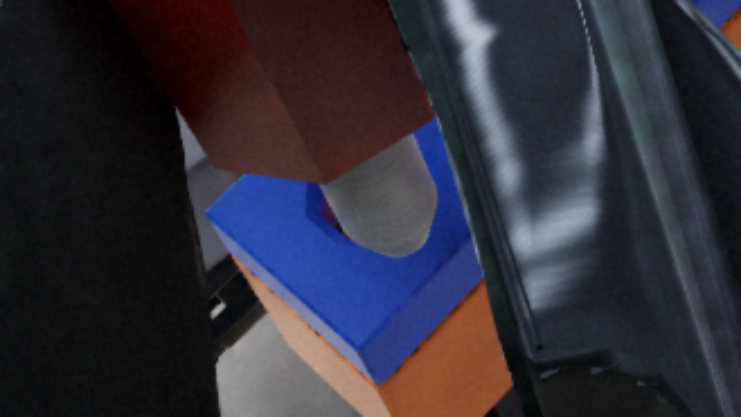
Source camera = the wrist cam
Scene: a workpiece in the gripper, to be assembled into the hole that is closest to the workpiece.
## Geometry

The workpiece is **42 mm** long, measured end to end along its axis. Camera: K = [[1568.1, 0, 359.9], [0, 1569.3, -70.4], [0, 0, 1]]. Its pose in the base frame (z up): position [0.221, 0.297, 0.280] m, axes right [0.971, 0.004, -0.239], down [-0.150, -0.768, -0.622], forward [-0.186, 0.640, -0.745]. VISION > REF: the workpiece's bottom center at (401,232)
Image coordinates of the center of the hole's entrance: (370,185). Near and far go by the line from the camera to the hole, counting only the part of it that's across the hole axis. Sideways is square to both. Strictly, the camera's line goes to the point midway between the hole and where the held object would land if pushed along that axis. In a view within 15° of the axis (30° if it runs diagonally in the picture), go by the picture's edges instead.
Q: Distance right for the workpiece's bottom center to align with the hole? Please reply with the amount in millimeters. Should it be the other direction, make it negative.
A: -1
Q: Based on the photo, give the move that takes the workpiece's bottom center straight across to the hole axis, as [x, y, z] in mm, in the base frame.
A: [-3.4, 7.2, 0.0]
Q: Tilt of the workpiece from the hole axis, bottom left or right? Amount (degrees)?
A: 1 deg right
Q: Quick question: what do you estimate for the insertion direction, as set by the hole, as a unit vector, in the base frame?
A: [0.00, 0.00, -1.00]
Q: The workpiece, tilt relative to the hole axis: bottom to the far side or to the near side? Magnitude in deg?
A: 1 deg to the near side
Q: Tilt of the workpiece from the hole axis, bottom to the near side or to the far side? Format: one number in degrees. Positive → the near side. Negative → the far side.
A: 1
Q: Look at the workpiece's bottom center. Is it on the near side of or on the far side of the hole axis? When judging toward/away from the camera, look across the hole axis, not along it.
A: near side
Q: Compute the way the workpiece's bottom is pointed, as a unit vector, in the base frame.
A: [0.02, -0.01, -1.00]
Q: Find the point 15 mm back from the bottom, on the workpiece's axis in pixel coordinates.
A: (345,116)
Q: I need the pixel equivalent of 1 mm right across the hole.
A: 13.2
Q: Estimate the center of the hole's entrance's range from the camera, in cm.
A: 12.1 cm
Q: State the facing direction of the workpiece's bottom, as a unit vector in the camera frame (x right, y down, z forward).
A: [0.26, 0.63, 0.73]
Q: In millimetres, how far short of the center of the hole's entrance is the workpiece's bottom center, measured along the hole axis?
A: 5 mm
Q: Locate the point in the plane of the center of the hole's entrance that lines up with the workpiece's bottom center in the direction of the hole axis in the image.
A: (417,266)
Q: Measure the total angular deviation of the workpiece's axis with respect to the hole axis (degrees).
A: 1
